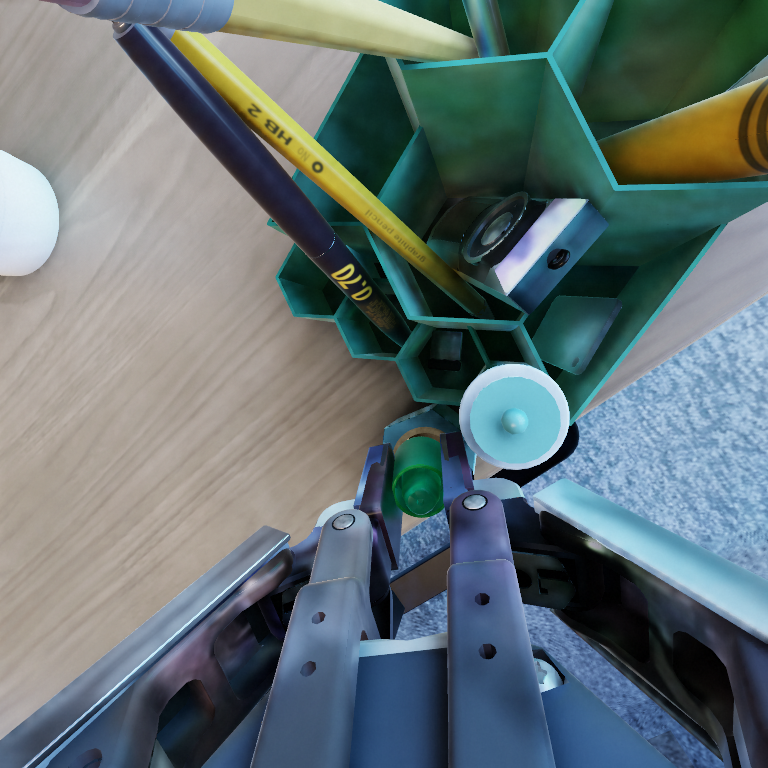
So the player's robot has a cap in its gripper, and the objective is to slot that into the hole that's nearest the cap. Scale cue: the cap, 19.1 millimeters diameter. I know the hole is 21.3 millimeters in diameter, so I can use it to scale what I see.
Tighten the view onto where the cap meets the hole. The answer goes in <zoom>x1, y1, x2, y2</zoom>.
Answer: <zoom>380, 390, 500, 510</zoom>
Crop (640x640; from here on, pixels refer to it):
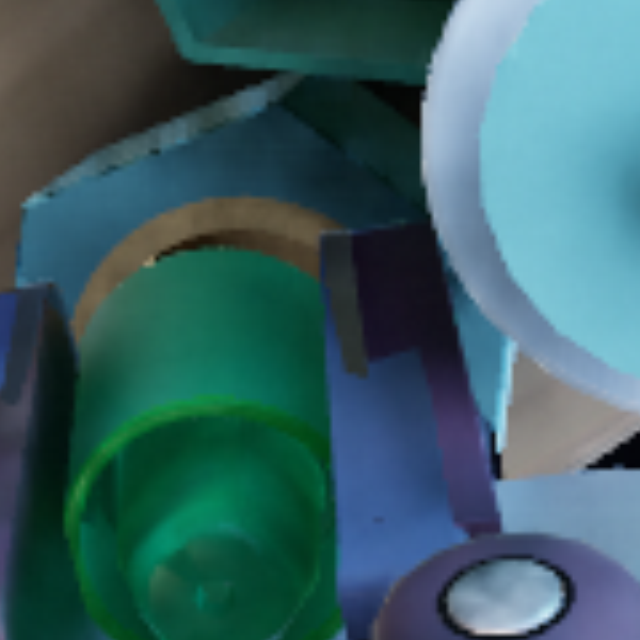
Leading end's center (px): [222, 386]
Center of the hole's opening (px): [246, 382]
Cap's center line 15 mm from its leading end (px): [219, 495]
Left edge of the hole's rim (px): [95, 373]
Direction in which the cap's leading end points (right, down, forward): [0.09, -0.25, 0.96]
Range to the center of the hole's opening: 16.5 cm
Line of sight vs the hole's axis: 17°
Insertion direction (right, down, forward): [0.25, -0.07, 0.97]
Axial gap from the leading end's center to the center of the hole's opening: 11.4 mm
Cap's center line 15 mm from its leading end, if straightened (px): [180, 450]
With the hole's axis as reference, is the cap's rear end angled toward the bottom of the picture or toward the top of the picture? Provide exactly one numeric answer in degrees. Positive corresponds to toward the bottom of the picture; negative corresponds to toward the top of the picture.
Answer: +10
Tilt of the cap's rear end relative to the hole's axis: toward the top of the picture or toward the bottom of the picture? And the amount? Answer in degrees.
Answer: 10° down
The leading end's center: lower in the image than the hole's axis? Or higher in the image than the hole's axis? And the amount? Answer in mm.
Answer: 2.6 mm higher
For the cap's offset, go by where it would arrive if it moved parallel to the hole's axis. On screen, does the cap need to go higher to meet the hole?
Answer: No
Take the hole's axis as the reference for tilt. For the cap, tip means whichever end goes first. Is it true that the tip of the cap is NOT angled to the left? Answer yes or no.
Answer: no
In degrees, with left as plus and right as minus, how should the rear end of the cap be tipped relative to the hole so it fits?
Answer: +9°
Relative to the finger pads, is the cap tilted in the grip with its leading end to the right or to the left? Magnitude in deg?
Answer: 1° left
